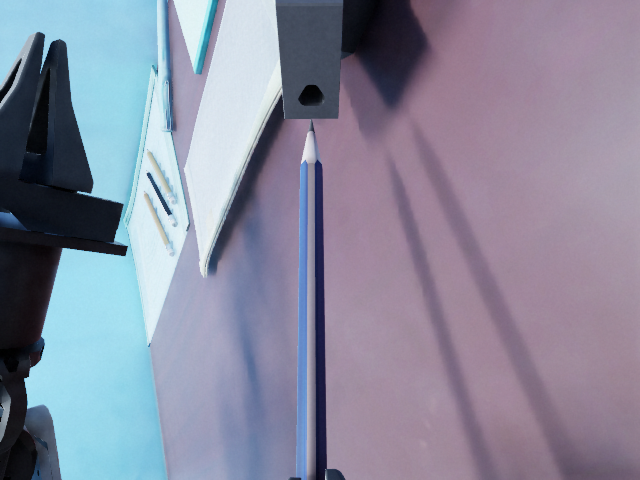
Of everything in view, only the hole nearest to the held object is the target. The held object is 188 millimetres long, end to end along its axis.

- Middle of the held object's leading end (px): (311, 119)
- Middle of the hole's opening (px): (311, 96)
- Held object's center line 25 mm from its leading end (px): (311, 181)
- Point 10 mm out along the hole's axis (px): (311, 116)
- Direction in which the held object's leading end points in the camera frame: [-0.01, -0.89, 0.45]
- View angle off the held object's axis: 48.4°
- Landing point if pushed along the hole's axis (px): (311, 107)
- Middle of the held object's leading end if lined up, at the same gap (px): (311, 108)
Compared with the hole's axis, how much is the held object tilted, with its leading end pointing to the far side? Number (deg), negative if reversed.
-7.5
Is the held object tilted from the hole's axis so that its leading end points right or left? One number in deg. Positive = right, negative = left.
-0.2
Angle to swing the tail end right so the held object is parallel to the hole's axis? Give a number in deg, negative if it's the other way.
-0.2
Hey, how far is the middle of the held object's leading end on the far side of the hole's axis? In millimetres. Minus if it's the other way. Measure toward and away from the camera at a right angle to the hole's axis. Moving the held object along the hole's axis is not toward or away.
4.7
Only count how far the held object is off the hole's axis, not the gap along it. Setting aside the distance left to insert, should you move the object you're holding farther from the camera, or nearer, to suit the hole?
Nearer
